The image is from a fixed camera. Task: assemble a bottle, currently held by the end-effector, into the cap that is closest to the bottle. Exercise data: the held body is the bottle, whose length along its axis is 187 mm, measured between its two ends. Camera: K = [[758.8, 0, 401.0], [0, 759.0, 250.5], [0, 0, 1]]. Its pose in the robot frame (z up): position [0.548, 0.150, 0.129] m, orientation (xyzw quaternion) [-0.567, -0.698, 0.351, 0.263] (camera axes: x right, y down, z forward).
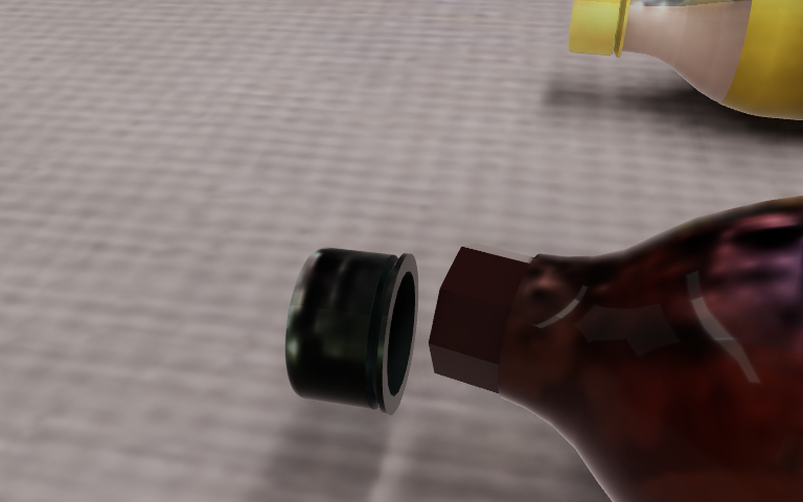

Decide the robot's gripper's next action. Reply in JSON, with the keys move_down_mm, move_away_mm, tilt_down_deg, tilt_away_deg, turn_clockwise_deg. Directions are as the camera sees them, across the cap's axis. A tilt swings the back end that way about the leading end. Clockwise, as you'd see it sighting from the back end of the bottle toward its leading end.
{"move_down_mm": 5.8, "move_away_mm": 6.5, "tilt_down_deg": -8, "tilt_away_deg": 10, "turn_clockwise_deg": 0}

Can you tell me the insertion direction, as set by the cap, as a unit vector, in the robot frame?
[0.00, -1.00, -0.01]

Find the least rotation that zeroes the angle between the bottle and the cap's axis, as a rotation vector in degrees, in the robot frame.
[-1, 0, 13]

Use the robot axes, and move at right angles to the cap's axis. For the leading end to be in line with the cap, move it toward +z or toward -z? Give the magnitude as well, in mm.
-z, 9 mm
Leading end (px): [456, 306]
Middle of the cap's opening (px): [402, 333]
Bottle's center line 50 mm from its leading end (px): [766, 392]
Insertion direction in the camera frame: [-0.97, -0.10, 0.20]
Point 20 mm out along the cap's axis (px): [511, 347]
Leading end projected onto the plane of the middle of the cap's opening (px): [399, 299]
